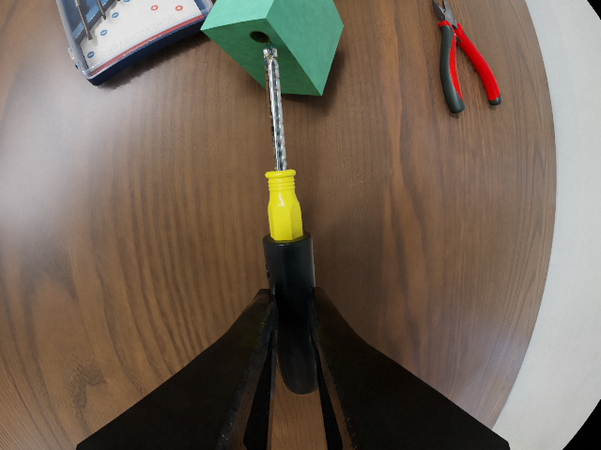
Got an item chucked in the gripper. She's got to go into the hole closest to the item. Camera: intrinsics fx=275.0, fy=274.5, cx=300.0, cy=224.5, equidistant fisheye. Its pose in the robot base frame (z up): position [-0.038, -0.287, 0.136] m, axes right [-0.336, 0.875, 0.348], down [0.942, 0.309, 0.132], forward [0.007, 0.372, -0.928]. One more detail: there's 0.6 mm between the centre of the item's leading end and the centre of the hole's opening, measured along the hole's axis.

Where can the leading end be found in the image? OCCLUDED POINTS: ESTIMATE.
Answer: [269, 41]
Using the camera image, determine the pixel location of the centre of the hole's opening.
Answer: [259, 37]
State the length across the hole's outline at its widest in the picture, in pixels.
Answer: 19 px
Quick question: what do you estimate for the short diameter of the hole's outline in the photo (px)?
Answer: 10 px
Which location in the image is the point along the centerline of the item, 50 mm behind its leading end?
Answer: [281, 178]
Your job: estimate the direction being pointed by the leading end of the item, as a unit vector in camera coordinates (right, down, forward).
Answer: [-0.09, -0.97, -0.24]
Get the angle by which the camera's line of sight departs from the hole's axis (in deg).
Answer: 57 degrees
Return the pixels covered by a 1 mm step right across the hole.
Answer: 2.8
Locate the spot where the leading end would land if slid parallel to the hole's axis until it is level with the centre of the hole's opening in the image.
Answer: [270, 39]
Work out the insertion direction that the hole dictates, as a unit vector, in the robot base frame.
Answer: [-1.00, -0.07, 0.00]
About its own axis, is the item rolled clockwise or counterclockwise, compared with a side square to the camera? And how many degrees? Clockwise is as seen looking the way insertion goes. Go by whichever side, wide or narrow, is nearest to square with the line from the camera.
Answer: Can't tell exactly from this view: somewhere between 4 degrees counterclockwise and 37 degrees counterclockwise. A closer look or another angle would help.
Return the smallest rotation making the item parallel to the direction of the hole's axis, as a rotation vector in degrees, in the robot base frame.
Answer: [0, -4, -24]
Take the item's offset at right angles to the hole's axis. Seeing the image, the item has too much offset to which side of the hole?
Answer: The right
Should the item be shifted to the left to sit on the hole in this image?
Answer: Yes
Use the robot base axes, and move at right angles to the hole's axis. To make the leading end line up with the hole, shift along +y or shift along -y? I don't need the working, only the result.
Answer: -y
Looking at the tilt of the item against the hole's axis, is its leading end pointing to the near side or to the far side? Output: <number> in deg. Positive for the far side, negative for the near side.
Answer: -5
